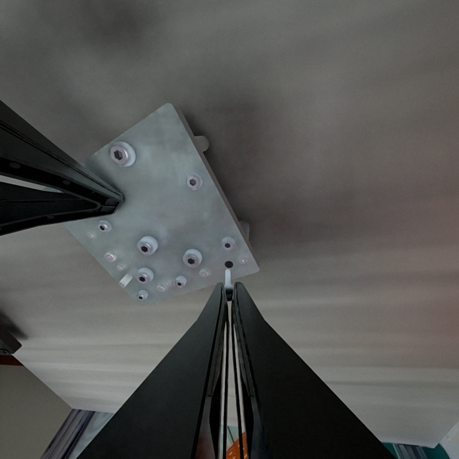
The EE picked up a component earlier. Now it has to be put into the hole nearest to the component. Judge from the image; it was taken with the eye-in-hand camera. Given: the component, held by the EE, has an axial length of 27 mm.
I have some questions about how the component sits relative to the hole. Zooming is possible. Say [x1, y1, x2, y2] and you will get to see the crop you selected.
[180, 240, 280, 340]
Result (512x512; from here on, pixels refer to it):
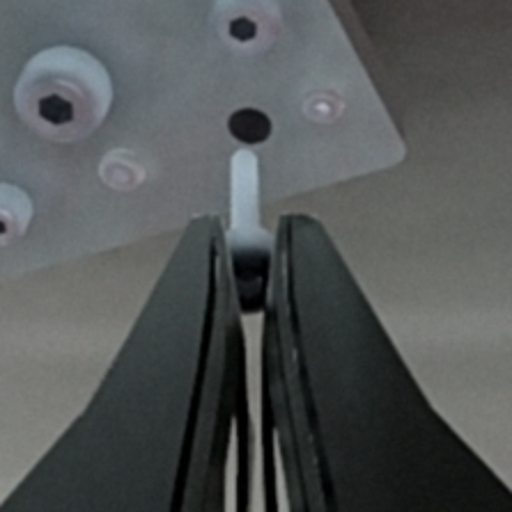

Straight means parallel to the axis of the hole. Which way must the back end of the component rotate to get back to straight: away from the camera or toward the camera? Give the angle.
Away from the camera, 14°

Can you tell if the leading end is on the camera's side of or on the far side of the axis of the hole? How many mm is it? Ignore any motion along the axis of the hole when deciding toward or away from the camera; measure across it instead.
3 mm to the camera's side

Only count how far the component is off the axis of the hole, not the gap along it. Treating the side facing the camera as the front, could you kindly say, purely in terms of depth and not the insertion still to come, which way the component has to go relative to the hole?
Toward the back

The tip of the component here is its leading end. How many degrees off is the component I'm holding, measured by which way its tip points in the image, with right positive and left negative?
-6°

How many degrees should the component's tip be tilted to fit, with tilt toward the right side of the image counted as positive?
6°
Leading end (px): x=244, y=158
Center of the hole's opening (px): x=249, y=126
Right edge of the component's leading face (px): x=256, y=160
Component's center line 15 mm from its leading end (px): x=245, y=219
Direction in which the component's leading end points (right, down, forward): [-0.02, -0.25, 0.97]
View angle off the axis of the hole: 39°
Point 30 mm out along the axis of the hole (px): x=216, y=294
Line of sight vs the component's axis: 27°
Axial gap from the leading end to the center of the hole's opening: 10 mm
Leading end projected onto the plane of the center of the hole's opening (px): x=253, y=110
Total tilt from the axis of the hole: 15°
